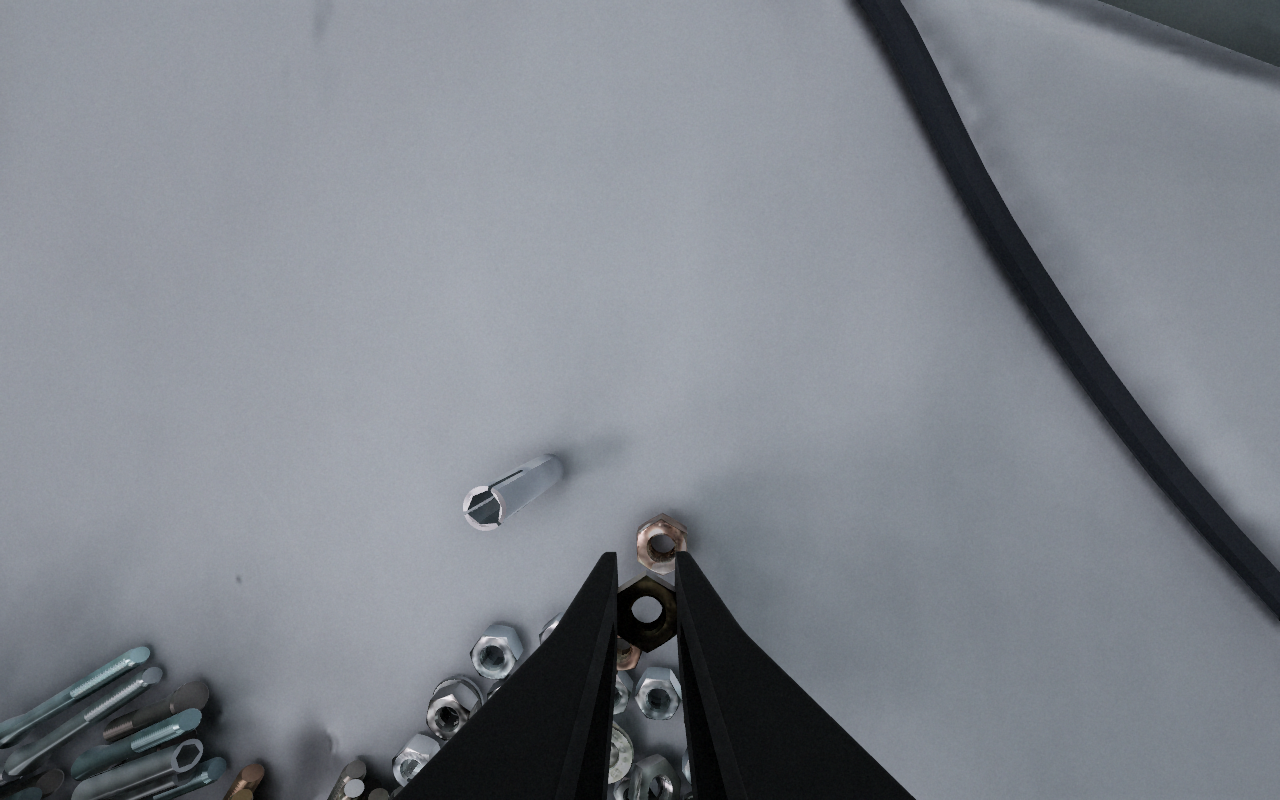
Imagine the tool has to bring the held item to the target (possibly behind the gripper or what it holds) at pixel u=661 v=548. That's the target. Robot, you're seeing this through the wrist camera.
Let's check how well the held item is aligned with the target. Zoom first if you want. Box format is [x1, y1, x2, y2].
[580, 490, 790, 700]
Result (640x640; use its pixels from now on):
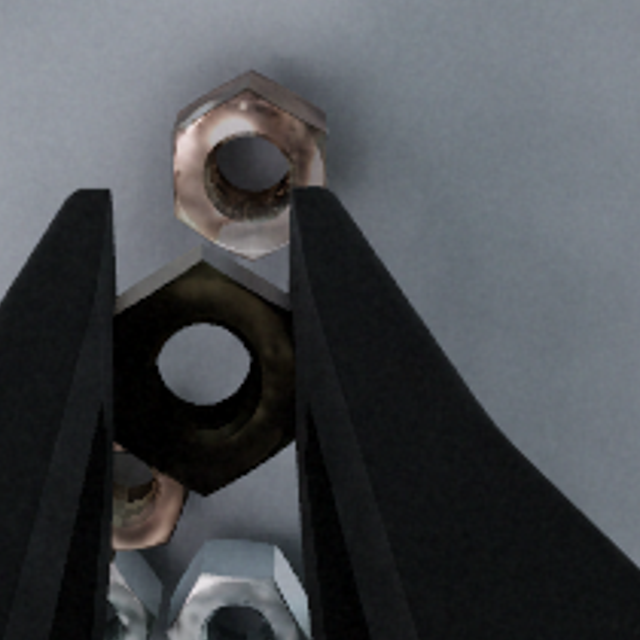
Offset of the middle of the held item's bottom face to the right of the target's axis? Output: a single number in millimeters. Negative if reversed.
-1.6
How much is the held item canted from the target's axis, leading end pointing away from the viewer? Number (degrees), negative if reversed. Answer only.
13
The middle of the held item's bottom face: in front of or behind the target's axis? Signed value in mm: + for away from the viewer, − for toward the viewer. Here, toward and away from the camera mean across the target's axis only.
4.0
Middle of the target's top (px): [249, 178]
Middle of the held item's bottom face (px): [203, 351]
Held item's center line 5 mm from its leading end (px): [203, 370]
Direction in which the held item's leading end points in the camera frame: [0.01, 0.17, 0.99]
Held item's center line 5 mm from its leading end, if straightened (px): [197, 384]
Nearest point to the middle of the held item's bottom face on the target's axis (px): [230, 308]
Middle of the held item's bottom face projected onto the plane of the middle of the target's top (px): [228, 212]
